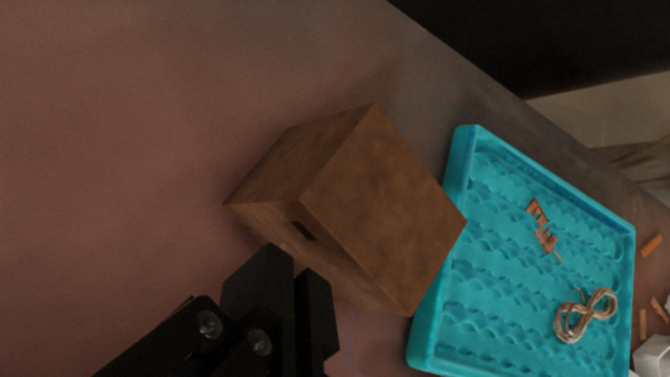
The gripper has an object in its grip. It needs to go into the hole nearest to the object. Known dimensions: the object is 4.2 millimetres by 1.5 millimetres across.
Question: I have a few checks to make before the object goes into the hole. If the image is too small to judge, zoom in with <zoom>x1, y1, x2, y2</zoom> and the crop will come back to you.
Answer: <zoom>240, 180, 350, 290</zoom>
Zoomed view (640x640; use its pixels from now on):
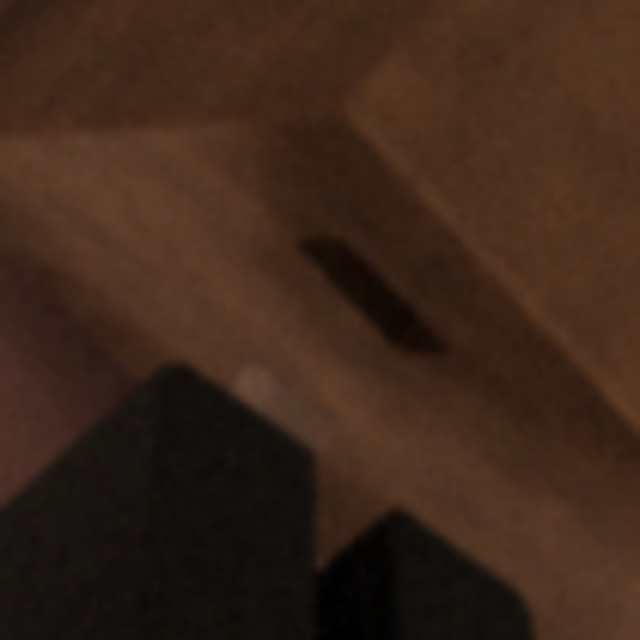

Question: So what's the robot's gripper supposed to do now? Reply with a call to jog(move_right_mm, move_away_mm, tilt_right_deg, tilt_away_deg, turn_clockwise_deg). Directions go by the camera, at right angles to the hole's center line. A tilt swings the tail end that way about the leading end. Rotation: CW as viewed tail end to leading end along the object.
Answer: jog(0.2, 3.1, -8, -1, 10)

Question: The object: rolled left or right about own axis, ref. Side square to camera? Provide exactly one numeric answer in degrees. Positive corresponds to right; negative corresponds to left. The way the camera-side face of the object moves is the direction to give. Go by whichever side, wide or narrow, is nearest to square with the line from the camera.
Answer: 17.2
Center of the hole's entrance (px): (371, 296)
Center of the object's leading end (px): (293, 391)
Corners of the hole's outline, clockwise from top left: (289, 239), (344, 239), (454, 354), (397, 351)
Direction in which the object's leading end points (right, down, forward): [0.44, -0.80, 0.41]
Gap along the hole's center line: 6 mm
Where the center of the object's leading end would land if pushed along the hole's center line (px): (383, 273)
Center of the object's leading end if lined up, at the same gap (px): (283, 412)
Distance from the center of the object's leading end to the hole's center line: 3 mm
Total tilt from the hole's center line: 7.7°
